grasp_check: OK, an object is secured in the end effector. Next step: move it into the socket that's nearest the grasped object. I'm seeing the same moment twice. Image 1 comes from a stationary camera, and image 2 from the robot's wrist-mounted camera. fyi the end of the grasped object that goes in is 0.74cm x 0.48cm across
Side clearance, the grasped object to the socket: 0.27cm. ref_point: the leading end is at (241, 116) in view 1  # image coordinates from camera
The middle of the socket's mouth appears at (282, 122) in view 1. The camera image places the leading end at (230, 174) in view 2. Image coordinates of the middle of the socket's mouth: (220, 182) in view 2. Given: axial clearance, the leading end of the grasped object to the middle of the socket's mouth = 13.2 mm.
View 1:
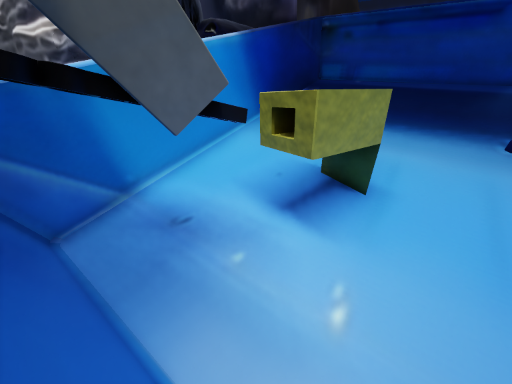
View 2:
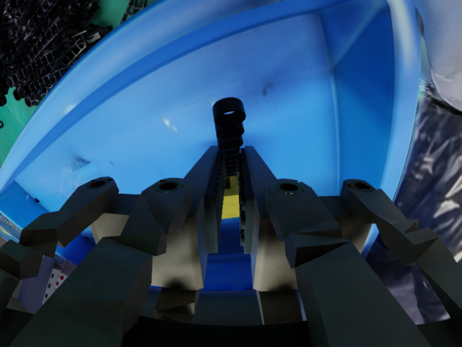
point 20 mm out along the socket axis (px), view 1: (233, 128)
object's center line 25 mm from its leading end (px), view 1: (166, 100)
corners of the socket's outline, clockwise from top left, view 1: (271, 107), (295, 108), (293, 139), (271, 134)
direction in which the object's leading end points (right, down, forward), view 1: [0.81, -0.03, 0.59]
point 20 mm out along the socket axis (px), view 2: (218, 165)
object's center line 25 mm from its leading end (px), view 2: (230, 159)
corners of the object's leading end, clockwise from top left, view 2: (224, 171), (236, 169), (237, 177), (225, 179)
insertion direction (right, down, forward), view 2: [0.03, 0.51, 0.86]
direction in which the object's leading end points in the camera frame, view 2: [0.01, 0.30, 0.95]
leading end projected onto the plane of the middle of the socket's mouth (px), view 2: (231, 185)
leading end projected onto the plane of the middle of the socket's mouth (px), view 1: (271, 113)
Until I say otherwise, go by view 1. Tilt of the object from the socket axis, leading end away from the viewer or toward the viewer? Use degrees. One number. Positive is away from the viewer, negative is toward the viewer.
+2
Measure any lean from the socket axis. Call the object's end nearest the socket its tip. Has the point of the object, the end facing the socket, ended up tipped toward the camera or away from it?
Away from it
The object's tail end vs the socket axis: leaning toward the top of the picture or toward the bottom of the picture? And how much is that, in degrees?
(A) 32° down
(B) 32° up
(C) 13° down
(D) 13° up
D
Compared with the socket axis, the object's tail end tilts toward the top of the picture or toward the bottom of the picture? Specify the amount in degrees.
13° up
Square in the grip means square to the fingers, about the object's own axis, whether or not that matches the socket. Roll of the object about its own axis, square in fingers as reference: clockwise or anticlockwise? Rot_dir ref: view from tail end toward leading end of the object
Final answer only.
anticlockwise
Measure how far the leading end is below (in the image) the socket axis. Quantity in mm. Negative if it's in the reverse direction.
-4
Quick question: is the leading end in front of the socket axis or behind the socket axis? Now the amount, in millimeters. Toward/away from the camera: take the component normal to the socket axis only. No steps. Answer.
6 mm behind
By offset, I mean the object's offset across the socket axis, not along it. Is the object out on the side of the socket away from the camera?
Yes
